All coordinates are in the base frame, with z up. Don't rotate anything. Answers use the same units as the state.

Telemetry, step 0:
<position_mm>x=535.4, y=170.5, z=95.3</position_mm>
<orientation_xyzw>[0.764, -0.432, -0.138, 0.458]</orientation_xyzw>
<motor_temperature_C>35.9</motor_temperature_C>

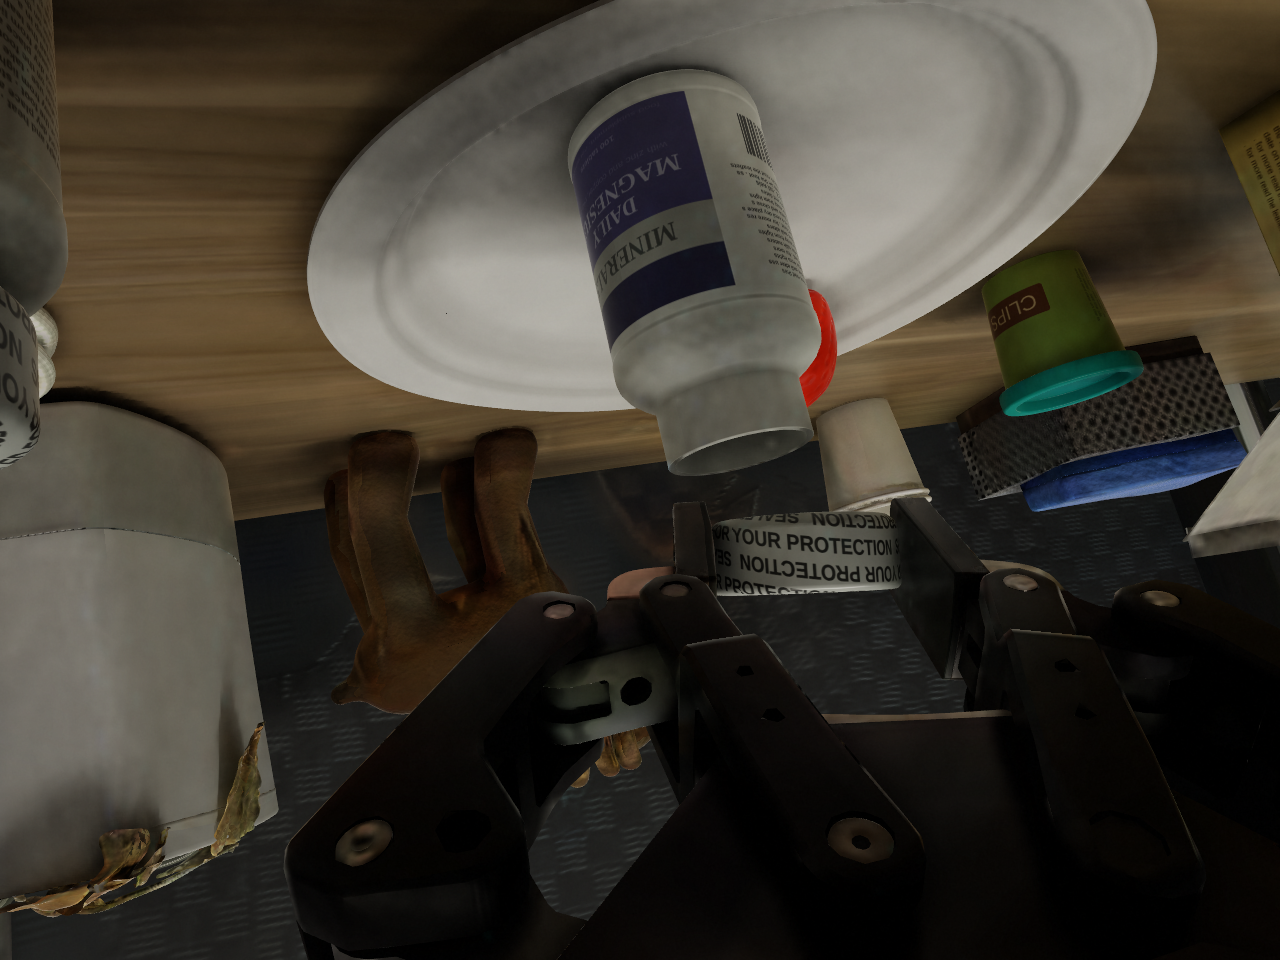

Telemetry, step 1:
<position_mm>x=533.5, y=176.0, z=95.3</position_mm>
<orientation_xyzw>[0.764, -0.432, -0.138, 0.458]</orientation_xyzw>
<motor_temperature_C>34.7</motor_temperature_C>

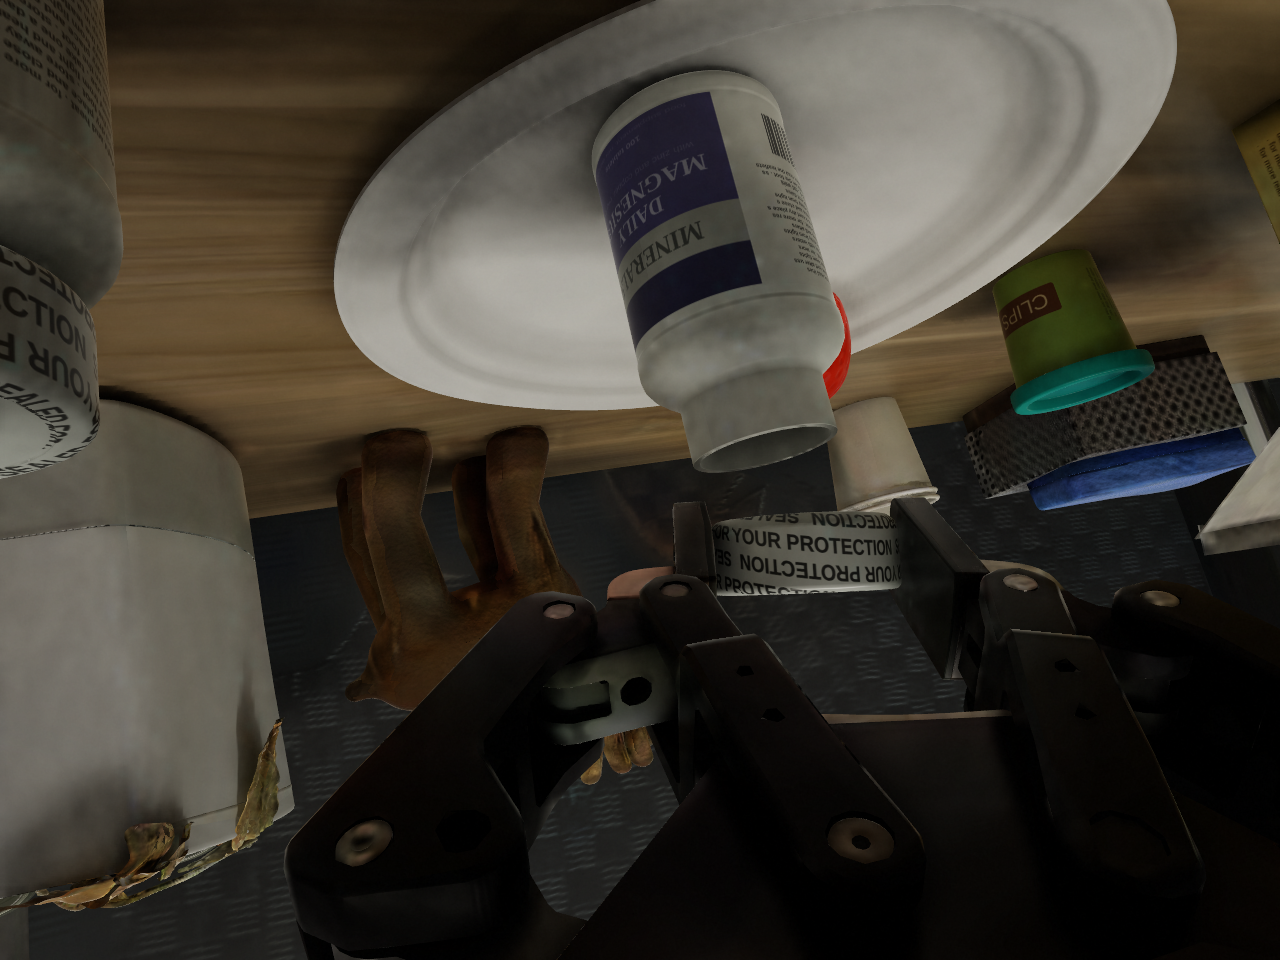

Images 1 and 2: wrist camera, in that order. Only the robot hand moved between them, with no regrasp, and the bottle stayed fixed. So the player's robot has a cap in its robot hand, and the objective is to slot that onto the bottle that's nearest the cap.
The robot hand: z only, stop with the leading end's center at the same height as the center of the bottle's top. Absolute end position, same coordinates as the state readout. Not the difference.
x=533.5, y=176.0, z=78.8
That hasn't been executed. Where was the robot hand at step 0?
x=535.4, y=170.5, z=95.3
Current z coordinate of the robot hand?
95.3
